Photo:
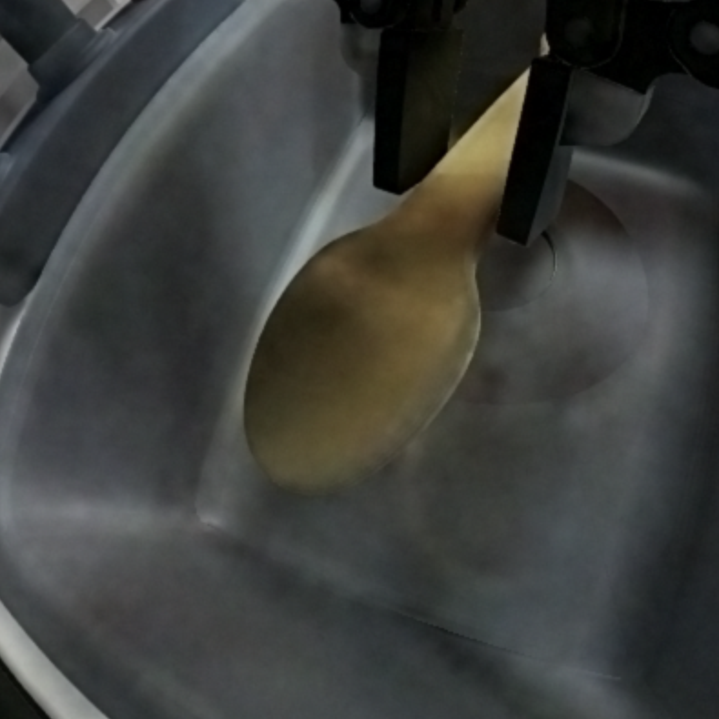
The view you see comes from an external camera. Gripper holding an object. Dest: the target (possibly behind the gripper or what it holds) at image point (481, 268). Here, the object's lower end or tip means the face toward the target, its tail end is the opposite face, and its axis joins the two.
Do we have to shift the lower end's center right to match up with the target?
no

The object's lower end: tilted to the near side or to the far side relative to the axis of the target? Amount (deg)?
0°
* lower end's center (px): (489, 192)
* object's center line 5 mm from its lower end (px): (489, 178)
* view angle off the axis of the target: 31°
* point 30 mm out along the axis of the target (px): (472, 207)
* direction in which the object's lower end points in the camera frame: [0.14, 0.25, 0.96]
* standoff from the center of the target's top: 34 mm
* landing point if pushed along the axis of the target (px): (496, 266)
